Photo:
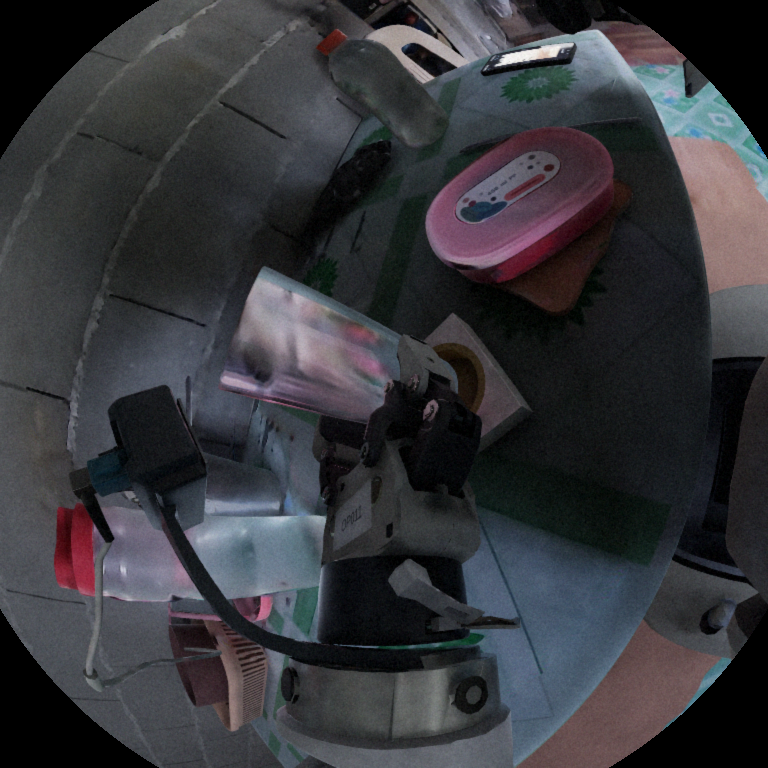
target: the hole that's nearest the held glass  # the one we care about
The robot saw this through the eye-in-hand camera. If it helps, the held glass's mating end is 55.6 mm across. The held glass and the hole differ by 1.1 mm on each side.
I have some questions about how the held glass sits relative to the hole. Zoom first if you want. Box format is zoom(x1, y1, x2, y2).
zoom(180, 130, 580, 530)
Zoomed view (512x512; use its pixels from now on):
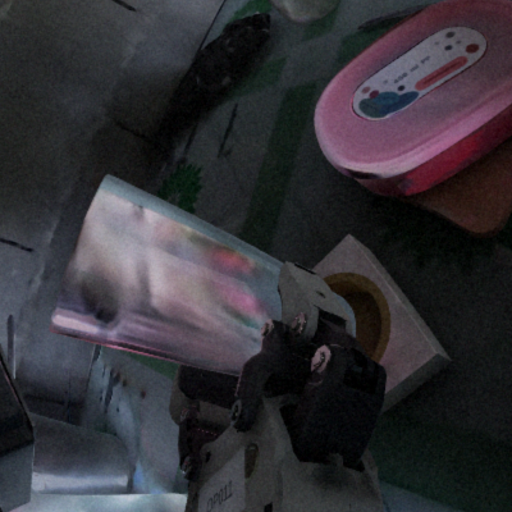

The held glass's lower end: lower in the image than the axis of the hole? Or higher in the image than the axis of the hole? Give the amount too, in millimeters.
lower, 9.1 mm

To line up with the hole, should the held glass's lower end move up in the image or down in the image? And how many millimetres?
up, 9.1 mm

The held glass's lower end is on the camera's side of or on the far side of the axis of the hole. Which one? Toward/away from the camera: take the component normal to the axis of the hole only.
camera's side

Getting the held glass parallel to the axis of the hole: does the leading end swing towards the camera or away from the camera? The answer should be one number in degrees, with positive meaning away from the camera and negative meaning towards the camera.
17.9

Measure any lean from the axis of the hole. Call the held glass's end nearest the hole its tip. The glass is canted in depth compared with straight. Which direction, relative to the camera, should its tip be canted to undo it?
Away from the camera
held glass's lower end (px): (323, 342)
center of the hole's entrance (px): (335, 329)
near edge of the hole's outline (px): (377, 344)
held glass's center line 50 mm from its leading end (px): (244, 313)
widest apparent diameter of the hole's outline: 101 px
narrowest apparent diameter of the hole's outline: 83 px
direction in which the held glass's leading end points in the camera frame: [0.84, 0.30, 0.46]
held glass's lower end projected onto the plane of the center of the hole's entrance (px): (335, 346)
